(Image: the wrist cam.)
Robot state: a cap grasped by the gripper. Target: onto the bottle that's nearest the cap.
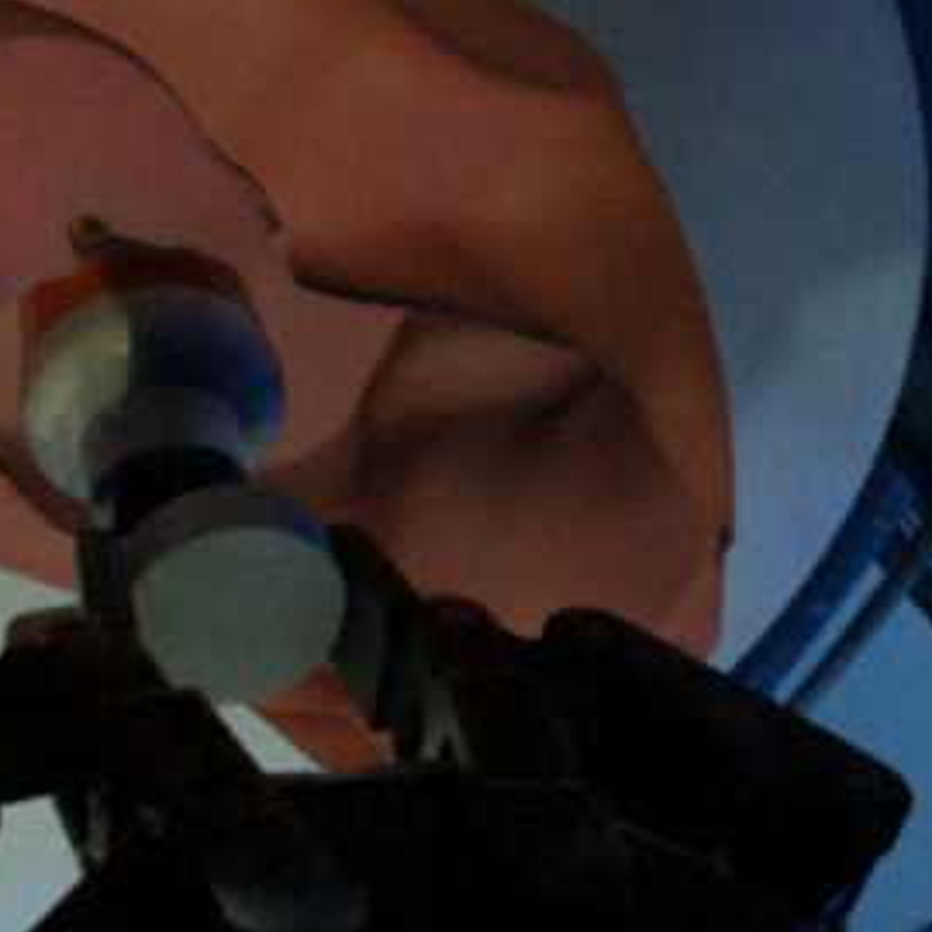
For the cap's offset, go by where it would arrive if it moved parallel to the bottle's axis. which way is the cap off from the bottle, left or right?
right

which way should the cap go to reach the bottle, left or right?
left

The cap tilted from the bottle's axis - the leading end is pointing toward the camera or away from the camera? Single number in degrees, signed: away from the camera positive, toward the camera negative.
+15.4

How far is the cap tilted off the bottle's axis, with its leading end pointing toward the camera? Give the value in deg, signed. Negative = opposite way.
-15.4

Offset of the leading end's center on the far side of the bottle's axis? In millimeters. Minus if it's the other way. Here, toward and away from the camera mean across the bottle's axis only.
-1

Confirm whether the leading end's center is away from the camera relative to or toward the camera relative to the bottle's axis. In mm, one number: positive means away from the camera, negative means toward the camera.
-1

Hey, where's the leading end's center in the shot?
(221,579)

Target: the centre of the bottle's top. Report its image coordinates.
(170,502)

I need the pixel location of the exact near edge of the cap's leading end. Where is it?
(203,487)

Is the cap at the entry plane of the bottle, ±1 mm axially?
No

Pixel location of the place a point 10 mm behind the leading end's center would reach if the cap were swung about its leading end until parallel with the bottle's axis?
(231,626)

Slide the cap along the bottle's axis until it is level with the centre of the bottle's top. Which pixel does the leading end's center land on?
(203,493)
